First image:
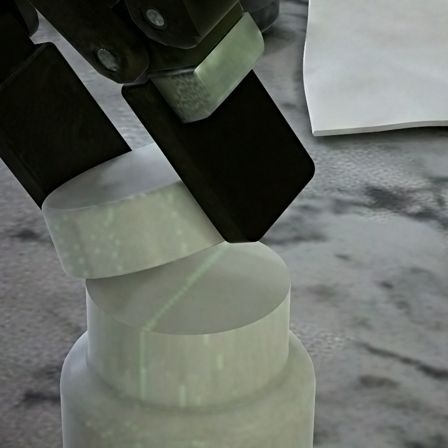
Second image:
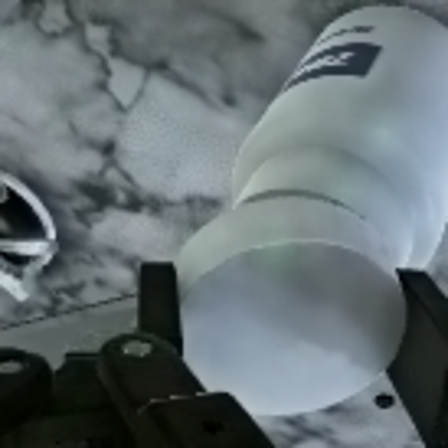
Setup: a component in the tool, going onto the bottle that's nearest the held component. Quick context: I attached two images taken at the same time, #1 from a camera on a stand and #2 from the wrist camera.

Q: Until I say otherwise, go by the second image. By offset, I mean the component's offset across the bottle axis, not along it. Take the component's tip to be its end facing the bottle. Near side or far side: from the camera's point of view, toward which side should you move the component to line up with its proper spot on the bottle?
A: Far side

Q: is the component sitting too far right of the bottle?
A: no

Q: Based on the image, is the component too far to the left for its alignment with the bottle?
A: Yes

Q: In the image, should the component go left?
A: No

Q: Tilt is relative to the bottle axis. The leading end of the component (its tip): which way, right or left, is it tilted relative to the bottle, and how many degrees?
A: Left, 23.7°

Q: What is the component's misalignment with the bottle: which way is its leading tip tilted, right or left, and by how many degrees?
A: Left, 23.7 degrees

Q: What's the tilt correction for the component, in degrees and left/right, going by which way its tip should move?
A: 23.7° right

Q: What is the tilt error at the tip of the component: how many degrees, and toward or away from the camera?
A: 8.7° away from the camera
